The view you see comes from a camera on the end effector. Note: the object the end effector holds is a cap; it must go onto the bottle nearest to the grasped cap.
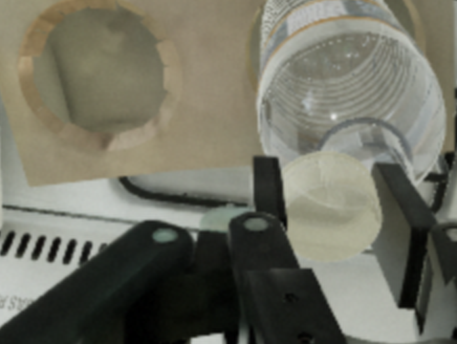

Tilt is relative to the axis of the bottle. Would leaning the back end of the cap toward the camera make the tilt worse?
No

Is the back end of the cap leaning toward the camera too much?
No

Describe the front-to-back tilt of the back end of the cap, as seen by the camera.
Leaning away from the camera

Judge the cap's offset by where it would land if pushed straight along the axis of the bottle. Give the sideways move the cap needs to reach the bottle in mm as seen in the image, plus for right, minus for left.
+12 mm

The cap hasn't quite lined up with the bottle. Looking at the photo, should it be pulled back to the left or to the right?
It should be pulled back to the right.

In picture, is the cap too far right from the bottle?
No
